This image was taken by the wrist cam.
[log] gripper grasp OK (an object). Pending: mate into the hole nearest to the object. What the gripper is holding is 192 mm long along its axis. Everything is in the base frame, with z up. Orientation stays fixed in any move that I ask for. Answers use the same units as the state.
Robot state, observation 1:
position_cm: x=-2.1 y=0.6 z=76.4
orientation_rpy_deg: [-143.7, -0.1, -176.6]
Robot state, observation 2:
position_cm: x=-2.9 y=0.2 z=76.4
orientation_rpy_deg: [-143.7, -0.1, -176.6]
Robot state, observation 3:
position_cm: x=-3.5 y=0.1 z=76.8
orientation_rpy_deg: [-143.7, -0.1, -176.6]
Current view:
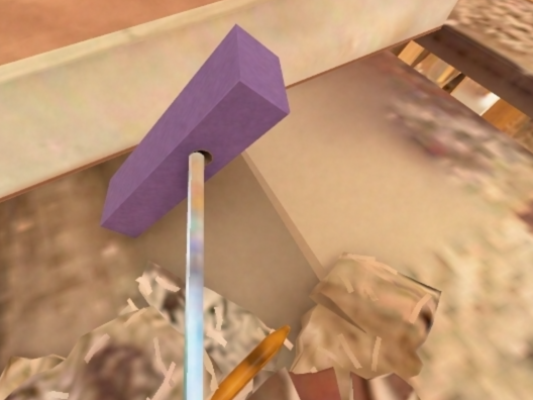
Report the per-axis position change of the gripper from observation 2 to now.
x=-0.6 y=-0.1 z=0.4
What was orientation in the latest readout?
[-143.7, -0.1, -176.6]
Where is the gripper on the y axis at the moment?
0.1
